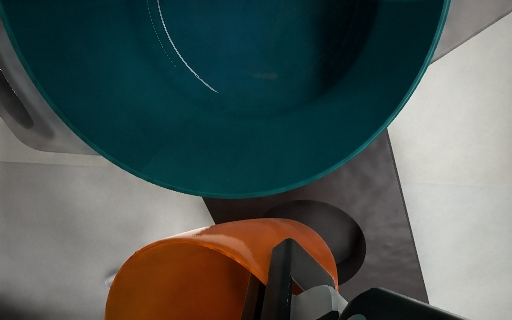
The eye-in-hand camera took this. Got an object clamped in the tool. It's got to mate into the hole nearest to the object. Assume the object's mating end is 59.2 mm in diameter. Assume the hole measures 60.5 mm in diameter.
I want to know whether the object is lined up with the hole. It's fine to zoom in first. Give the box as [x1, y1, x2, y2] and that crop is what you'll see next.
[140, 50, 410, 320]
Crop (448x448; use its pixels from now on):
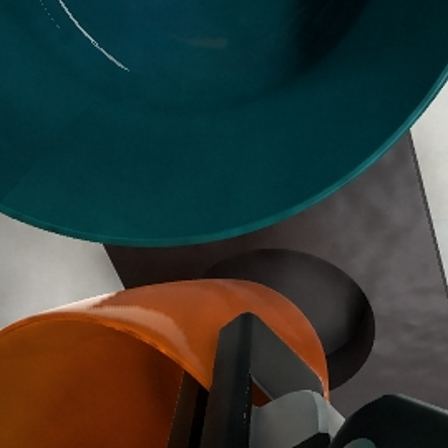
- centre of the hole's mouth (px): (275, 329)
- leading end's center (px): (243, 361)
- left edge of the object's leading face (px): (169, 343)
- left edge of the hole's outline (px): (181, 321)
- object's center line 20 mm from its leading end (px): (217, 388)
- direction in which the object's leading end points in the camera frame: [0.44, -0.09, 0.89]
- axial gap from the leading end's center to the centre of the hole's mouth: 11.0 mm
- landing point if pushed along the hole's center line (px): (246, 337)

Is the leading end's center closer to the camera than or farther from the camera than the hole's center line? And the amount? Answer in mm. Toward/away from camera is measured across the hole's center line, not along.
4.1 mm farther

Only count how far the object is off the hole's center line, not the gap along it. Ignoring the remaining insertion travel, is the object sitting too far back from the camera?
Yes.

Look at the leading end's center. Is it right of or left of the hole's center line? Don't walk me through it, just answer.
left

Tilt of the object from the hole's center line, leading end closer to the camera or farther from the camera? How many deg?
19.4° farther

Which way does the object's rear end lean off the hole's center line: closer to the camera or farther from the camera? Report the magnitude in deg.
19.4° closer

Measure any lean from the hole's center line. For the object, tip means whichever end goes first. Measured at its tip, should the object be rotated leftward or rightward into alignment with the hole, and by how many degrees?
Leftward, 18.0°

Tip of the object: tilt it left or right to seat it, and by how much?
Left by 18.0°
